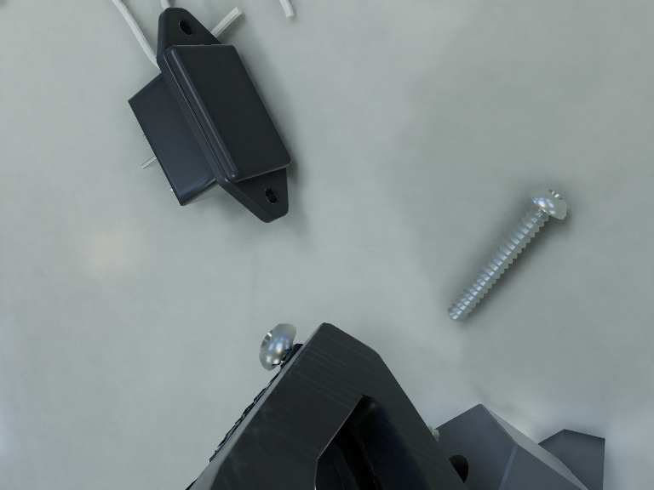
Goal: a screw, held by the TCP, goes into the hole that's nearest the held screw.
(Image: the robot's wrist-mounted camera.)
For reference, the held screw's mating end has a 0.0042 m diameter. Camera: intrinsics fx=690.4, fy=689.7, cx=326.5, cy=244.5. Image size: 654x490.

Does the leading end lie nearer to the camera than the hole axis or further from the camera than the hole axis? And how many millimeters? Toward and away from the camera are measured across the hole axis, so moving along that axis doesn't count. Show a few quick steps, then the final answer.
Leading end at (435, 443), hole at (452, 475)
Gap along the axis ≈ 8.6 mm
Pushed straight in, it lands at (471, 468)
Its miss has a component of 13.3 px nearer to the camera
Scale that way ≈ 3.77 px/mm
Offset = 13.3 / 3.77 = 3.5 mm
So: Nearer, 3.5 mm
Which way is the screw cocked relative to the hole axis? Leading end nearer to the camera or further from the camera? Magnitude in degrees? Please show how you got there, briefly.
If it were straight, the screw would be seen about 55° from end-on
It's seen about 60° from end-on
Its rear end leans 60 - 55 = 5° further from the camera, so its leading end points nearer to the camera
So: Nearer, 5°
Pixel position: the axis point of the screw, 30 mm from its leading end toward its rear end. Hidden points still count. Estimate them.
(286, 351)
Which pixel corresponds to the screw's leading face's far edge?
(430, 440)
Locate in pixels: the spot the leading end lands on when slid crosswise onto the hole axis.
(416, 451)
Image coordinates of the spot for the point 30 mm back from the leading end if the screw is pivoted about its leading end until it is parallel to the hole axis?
(295, 349)
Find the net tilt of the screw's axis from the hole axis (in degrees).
6°
